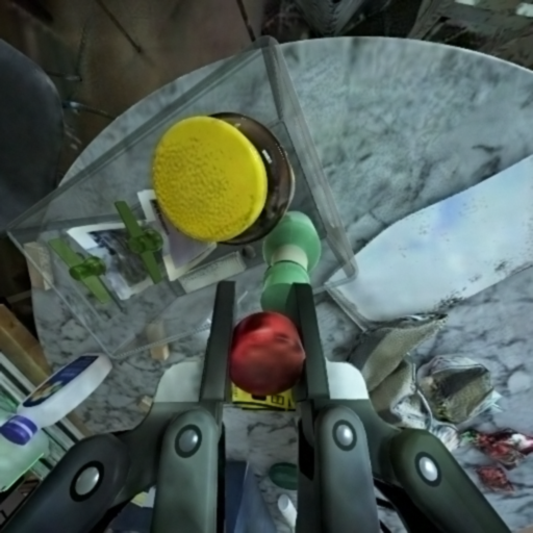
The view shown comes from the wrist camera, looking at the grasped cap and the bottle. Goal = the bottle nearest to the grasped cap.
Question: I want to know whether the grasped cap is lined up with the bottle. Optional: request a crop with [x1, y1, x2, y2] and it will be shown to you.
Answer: [170, 220, 340, 390]
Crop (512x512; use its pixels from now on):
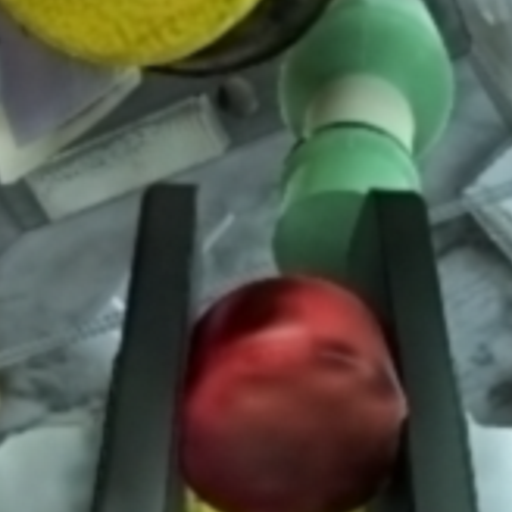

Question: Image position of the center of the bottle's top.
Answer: (341, 252)

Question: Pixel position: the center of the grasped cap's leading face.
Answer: (285, 360)

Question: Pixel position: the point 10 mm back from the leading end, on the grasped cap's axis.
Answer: (288, 425)

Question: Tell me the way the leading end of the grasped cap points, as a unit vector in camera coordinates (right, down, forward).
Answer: [-0.04, -0.35, 0.94]

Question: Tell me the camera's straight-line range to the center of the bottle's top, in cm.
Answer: 9.7 cm

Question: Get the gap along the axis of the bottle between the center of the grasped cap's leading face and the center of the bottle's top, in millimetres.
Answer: 24.9 mm

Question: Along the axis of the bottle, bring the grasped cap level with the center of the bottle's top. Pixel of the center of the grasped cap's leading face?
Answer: (309, 250)

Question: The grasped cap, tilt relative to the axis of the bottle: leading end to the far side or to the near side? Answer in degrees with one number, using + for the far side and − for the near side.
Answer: 2

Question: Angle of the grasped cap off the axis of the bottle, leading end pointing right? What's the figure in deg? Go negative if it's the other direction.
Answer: -10

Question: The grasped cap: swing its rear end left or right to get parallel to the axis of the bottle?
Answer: Left

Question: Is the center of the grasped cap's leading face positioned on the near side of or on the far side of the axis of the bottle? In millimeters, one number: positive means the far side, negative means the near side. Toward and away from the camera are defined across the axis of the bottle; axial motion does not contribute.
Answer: 0.7

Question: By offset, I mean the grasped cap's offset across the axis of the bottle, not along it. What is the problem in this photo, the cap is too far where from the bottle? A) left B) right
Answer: A

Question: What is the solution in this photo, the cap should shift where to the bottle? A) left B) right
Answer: B

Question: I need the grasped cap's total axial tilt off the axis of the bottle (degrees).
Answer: 11°

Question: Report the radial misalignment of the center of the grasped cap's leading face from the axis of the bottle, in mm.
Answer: 4.9 mm
